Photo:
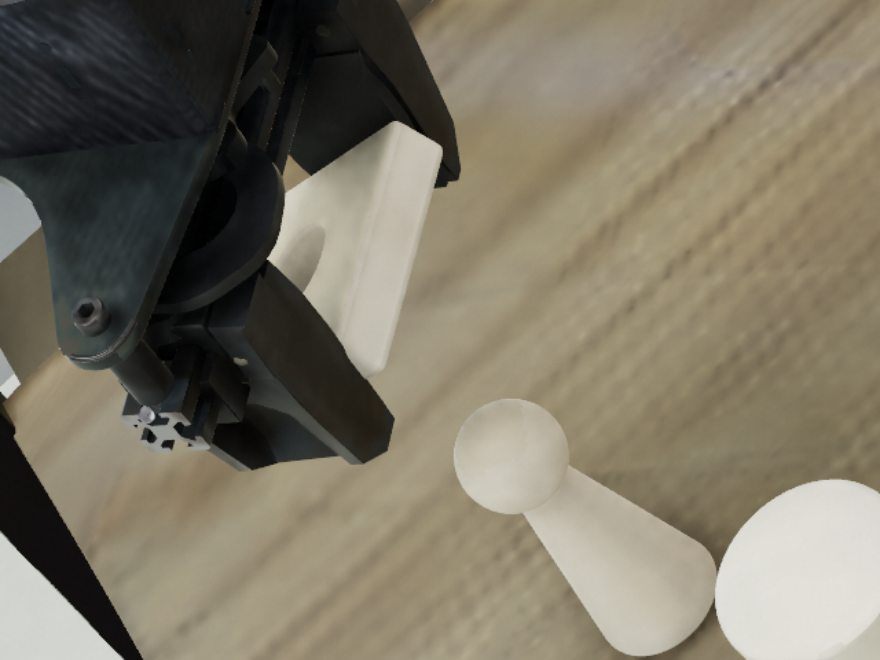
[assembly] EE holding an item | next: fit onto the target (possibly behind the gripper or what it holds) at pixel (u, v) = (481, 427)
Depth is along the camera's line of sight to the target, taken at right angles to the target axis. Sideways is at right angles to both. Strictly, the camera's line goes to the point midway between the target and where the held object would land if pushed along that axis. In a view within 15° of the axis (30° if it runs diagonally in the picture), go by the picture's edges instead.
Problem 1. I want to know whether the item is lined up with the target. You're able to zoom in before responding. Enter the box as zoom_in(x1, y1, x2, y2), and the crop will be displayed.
zoom_in(160, 60, 620, 520)
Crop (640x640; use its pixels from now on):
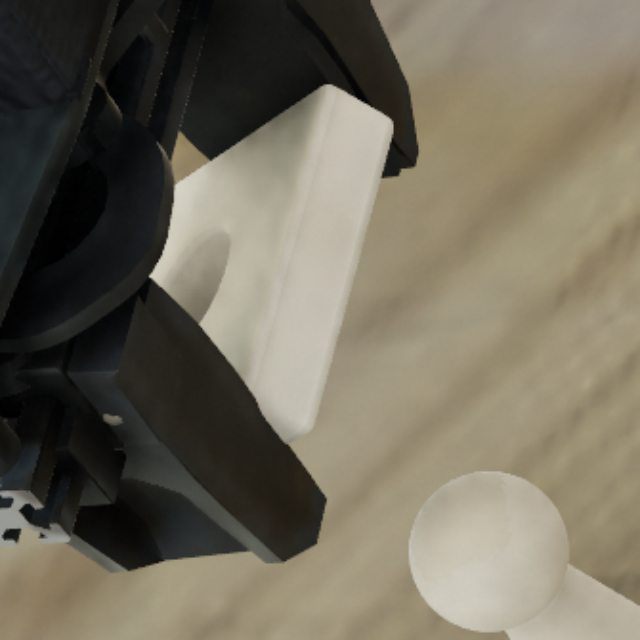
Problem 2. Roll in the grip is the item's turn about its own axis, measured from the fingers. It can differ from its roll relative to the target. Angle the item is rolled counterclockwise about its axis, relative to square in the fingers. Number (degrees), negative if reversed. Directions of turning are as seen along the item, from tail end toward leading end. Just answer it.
-3
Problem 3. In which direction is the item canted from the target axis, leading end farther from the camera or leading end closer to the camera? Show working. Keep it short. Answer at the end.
If it were straight, the item would be seen about 52° from end-on
It's seen about 68° from end-on
Its tail end leans 68 - 52 = 16° farther from the camera, so its leading end points closer to the camera
Answer: closer
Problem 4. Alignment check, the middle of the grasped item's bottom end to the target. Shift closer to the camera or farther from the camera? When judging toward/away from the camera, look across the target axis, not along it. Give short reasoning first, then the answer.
Leading end at (254, 335), target at (447, 511)
Gap along the axis ≈ 36.3 mm
Pushed straight on, it lands at (419, 493)
Its miss has a component of 32.7 px farther from the camera
Scale that way ≈ 5.4 px/mm
Offset = 32.7 / 5.4 = 6.1 mm
Answer: closer
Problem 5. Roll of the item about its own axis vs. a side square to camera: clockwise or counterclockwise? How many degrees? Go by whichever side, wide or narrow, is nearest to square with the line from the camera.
counterclockwise, 32°
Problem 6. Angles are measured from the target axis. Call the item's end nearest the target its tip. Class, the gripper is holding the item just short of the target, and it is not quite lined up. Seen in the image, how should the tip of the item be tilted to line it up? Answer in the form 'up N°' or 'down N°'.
down 14°
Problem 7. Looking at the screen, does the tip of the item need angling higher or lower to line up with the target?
Lower
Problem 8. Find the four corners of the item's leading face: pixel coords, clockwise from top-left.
(197, 248), (401, 117), (319, 433), (112, 547)
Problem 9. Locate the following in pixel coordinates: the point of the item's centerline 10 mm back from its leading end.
(185, 297)
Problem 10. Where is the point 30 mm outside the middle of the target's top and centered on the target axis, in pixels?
(311, 382)
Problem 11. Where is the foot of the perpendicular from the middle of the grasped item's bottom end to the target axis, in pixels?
(281, 353)
